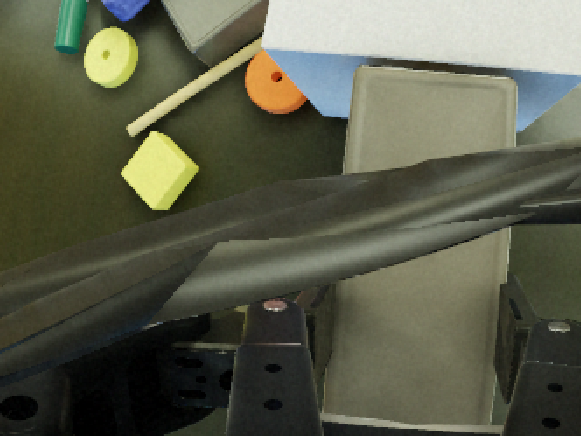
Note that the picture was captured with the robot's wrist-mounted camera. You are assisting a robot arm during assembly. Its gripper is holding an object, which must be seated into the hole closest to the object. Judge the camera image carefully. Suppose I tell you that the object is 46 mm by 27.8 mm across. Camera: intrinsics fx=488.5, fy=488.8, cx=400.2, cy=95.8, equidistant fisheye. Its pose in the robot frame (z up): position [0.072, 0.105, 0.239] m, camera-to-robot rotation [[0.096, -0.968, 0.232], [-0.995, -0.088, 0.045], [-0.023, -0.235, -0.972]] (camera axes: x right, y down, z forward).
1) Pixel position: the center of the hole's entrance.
[433, 82]
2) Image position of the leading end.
[434, 83]
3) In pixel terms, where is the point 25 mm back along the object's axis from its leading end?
[427, 166]
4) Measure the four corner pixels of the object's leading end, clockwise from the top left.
[355, 63], [517, 77], [499, 100], [362, 89]
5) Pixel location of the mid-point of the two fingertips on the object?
[417, 299]
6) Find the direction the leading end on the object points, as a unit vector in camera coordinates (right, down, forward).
[0.09, -0.97, 0.24]
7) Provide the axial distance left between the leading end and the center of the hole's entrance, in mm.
4
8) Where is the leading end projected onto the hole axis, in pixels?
[432, 95]
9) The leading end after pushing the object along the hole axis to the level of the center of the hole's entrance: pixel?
[435, 70]
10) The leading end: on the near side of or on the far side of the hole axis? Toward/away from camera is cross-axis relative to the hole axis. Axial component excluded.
Near side
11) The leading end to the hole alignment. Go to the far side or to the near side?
Far side
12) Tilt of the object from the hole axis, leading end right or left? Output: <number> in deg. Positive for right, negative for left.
-1
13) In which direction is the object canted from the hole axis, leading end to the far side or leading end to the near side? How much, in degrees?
0 degrees
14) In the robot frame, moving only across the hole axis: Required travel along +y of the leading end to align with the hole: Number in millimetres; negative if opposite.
0
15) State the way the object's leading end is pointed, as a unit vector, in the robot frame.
[1.00, 0.01, -0.01]
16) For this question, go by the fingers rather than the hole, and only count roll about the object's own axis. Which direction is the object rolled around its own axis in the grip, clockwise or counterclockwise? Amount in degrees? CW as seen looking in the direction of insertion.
2 degrees clockwise
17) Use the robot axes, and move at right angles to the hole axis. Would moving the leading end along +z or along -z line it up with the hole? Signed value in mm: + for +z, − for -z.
-15
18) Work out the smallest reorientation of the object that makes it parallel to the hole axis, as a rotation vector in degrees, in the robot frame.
[0, 0, -1]
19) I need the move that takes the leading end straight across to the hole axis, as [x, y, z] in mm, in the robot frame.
[0.0, -0.3, -15.0]
